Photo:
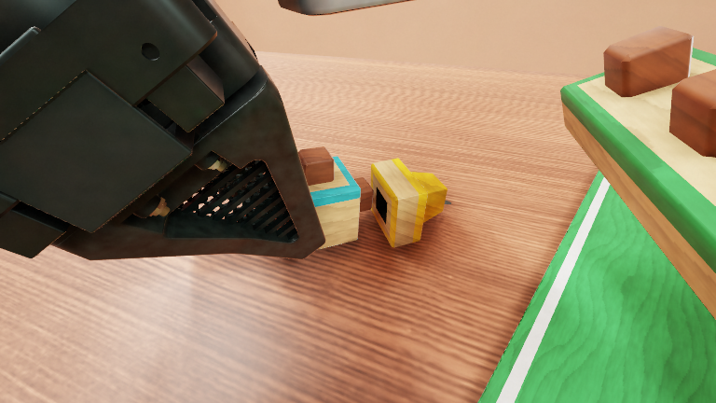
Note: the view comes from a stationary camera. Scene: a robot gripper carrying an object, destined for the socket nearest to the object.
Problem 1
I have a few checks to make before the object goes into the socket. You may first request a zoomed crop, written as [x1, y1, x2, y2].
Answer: [300, 150, 410, 260]
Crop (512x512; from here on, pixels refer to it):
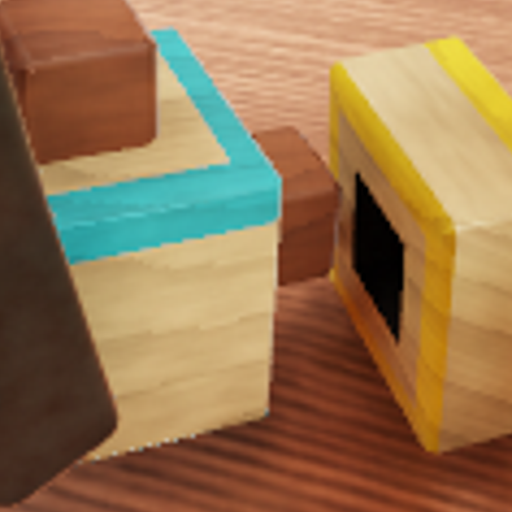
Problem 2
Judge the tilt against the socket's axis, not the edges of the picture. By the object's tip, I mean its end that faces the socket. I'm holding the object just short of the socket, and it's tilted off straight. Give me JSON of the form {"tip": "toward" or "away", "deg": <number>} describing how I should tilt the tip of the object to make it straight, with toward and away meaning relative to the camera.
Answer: {"tip": "toward", "deg": 5}
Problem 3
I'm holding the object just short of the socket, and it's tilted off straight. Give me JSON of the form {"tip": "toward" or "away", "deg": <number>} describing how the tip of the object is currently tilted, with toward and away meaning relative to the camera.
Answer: {"tip": "away", "deg": 5}
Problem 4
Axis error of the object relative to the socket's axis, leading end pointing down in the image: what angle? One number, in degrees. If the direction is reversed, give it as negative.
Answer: 1
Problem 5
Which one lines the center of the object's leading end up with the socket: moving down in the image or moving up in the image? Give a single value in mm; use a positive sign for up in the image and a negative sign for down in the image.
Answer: -7.5
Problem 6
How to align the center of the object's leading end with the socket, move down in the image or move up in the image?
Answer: Down
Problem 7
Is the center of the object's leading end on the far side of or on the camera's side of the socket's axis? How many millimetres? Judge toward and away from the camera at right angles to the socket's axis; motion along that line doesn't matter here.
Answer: 6.7 mm to the far side
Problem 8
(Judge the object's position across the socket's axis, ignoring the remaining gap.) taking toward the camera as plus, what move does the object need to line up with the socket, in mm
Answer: +6.7 mm
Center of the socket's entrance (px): x=376, y=257
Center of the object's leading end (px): x=319, y=199
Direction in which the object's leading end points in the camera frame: [0.93, -0.19, 0.32]
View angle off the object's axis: 69°
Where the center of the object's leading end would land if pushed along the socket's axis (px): x=343, y=193
